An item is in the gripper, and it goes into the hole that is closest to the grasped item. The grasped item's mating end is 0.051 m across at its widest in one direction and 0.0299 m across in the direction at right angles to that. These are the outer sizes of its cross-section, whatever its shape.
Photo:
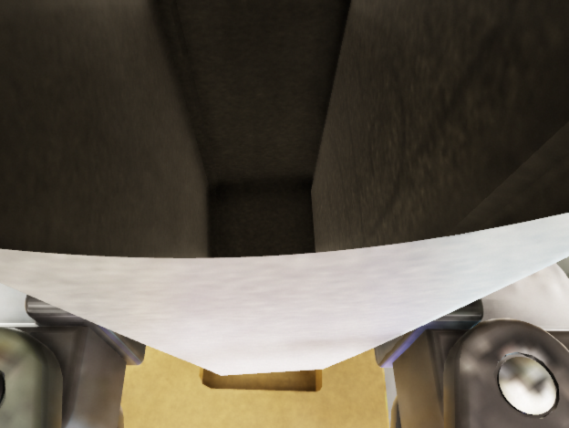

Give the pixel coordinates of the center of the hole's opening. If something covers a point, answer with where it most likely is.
(264, 290)

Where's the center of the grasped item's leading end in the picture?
(265, 271)

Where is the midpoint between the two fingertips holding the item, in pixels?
(260, 112)

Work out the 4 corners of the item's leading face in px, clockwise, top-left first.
(209, 189), (312, 184), (330, 365), (211, 372)

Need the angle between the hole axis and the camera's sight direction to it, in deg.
21.4

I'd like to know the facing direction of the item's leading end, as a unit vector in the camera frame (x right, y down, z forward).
[-0.01, 0.36, 0.93]

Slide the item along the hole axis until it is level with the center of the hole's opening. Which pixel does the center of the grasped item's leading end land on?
(263, 292)

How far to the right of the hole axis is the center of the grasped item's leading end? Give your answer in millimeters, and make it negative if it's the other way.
0

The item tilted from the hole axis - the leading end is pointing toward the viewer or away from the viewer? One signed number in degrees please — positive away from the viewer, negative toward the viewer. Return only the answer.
9.5

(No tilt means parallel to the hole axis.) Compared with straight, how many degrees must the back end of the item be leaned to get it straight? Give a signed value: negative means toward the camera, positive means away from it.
+9.5°

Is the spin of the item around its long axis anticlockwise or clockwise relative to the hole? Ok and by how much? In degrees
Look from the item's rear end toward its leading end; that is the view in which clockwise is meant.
4.7 deg anticlockwise

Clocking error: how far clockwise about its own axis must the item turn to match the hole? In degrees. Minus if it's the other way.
4.7

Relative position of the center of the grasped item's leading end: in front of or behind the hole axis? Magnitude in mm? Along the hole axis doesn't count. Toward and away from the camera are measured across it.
0 mm
